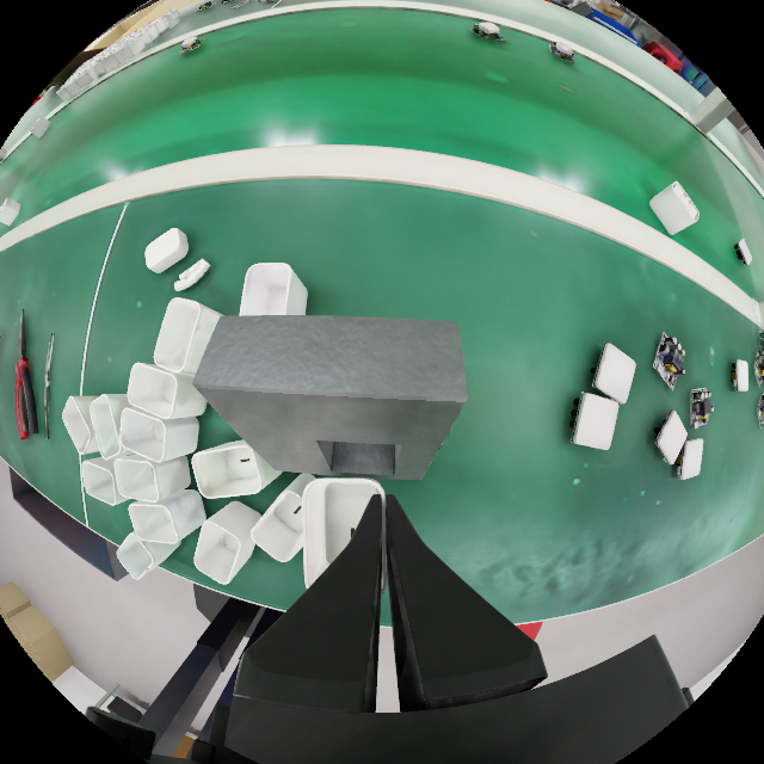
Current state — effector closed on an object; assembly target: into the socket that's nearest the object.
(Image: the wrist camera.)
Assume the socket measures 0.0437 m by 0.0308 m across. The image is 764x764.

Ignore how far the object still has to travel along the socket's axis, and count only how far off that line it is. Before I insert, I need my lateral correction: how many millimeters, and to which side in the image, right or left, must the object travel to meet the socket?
5 mm, right

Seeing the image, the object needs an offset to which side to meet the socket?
The right

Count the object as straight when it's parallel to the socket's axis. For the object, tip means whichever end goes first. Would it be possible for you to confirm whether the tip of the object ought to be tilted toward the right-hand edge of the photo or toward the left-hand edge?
It ought to be tilted toward the right-hand edge.

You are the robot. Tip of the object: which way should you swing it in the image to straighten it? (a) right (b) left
a

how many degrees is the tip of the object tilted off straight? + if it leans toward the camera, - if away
+14°

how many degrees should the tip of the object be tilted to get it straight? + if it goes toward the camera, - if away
-14°
